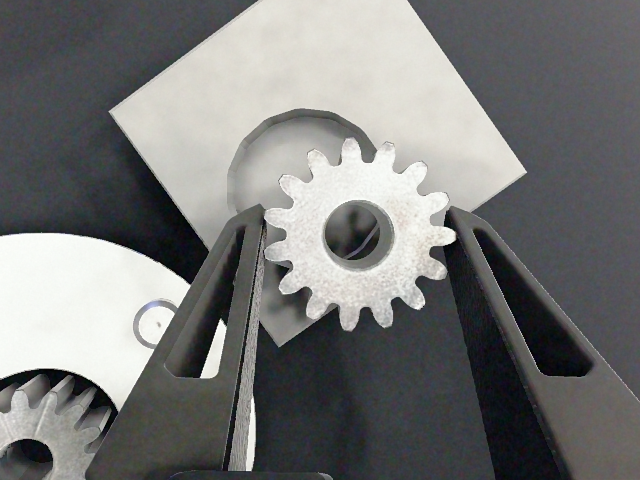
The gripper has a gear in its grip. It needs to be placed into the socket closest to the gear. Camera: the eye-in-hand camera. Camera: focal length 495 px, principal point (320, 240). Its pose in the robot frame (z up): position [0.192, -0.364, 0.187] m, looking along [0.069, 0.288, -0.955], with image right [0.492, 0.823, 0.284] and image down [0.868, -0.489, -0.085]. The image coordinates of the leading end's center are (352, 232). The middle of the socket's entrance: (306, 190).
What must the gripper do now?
Shift the gear 12 mm left and 12 mm up in the image. Then push it straight in.
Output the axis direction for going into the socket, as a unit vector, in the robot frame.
[0.04, 0.33, -0.94]
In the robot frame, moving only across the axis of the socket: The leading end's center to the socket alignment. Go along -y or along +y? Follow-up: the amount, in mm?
-y, 5 mm
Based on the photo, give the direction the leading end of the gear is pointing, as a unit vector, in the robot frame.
[0.04, 0.31, -0.95]
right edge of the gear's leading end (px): (431, 232)
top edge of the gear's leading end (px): (352, 152)
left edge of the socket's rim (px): (225, 190)
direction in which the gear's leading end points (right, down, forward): [0.01, -0.04, 1.00]
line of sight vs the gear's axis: 3.6 degrees
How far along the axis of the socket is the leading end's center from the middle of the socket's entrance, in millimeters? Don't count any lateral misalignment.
Unclear from nearly end-on: probably 0 to 14 mm. A side view would settle it.
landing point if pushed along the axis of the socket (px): (350, 231)
